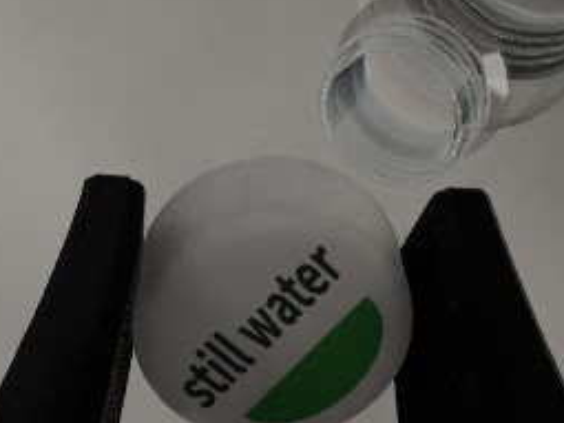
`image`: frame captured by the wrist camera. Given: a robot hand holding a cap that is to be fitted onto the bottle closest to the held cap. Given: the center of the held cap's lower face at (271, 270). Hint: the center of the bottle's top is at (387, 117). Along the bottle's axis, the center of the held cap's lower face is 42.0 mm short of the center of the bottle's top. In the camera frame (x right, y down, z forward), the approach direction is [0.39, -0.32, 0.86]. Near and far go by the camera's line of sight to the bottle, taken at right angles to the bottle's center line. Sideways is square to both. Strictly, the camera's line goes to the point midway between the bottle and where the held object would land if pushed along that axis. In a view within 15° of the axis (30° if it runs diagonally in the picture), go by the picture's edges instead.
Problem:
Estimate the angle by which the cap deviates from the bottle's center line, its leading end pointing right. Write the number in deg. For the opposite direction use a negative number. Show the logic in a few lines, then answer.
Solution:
Leading end at (271, 270)
10 mm back along its center line: (273, 323)
If it were straight, that would be at (231, 319)
The difference has a component of 35.1 px right
At about 9.12 px/mm, that's 35.1 / 9.12 = 3.8 mm
Its rear end leans asin(3.8 / 10) = 22° that way, so its leading end points left
Answer: -22

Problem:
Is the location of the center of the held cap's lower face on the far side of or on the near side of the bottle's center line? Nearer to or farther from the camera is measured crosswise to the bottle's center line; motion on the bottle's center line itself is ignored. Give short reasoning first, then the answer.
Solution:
Leading end at (271, 270), bottle at (387, 117)
Gap along the axis ≈ 42.0 mm
Pushed straight on, it lands at (384, 131)
Its miss has a component of 12.6 px to the far side
Scale that way ≈ 5.31 px/mm
Offset = 12.6 / 5.31 = 2.4 mm
Answer: Far side

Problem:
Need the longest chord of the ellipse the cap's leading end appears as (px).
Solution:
260 px

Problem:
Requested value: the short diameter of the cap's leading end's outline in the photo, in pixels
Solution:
219 px

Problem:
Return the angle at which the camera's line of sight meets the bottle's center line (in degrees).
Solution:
30 degrees

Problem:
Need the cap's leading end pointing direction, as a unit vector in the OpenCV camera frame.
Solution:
[-0.08, -0.35, 0.93]

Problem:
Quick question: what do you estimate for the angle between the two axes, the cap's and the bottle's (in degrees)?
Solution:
27 degrees
